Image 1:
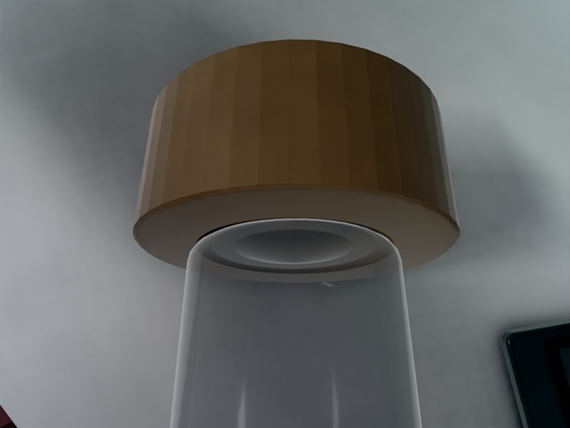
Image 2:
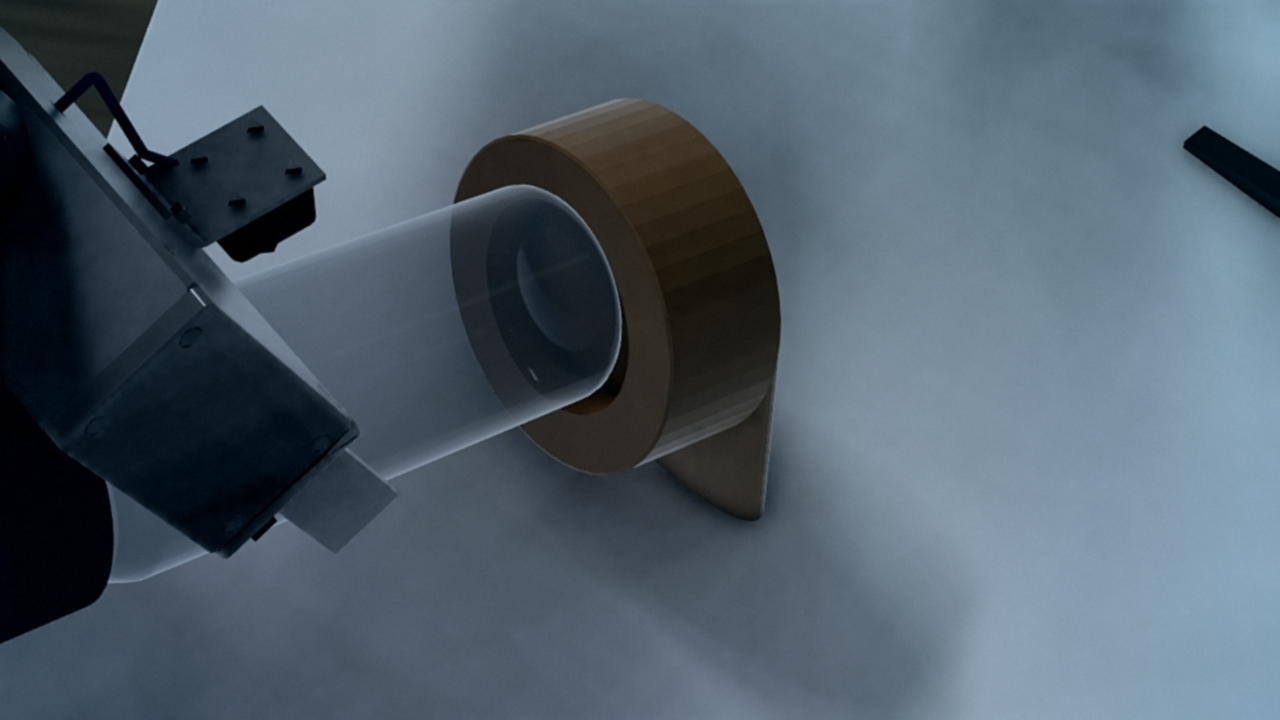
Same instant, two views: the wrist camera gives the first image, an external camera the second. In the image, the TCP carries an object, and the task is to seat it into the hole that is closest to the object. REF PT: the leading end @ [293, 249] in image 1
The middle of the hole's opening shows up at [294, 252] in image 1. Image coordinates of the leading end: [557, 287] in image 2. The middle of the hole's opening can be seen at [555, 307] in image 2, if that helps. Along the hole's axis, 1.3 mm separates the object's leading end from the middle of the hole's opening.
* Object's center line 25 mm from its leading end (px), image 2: [486, 314]
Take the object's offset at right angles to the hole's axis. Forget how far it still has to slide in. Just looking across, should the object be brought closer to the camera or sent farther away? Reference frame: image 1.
farther away
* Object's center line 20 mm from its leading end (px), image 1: [294, 316]
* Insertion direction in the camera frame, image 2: [0.76, -0.30, 0.57]
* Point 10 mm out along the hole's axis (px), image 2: [527, 318]
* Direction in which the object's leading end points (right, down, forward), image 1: [0.00, -0.93, 0.37]
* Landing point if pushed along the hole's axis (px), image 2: [561, 286]
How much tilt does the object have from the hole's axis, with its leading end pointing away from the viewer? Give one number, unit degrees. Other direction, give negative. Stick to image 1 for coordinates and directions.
0
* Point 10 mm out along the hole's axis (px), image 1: [294, 282]
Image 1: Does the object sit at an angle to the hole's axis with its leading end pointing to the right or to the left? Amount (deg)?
Left, 1 degree
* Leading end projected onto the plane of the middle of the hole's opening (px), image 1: [293, 245]
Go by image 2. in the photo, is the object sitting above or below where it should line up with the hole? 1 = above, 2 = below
1
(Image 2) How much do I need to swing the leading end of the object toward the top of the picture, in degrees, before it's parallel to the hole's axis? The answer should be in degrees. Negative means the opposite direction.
0
